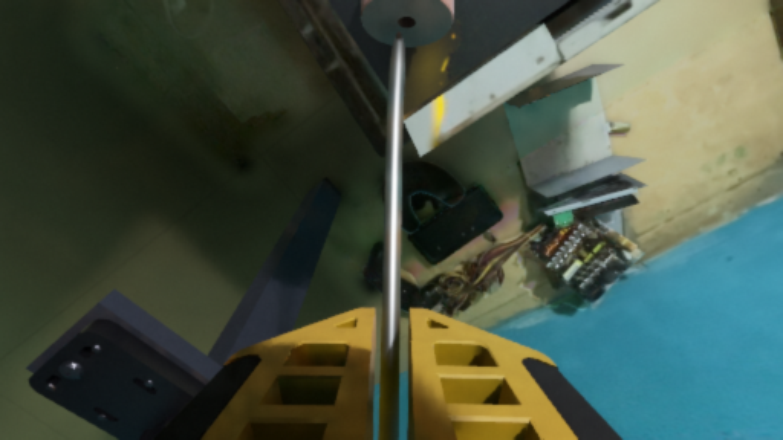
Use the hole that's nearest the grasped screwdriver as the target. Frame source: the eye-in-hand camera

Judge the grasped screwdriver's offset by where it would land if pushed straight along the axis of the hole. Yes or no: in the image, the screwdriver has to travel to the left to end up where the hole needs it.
No
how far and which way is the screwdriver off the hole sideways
2.4 mm left
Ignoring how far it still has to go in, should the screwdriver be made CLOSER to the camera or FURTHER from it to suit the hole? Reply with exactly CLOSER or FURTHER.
CLOSER
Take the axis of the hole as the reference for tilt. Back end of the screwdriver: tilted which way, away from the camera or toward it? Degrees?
Toward the camera, 12.4°
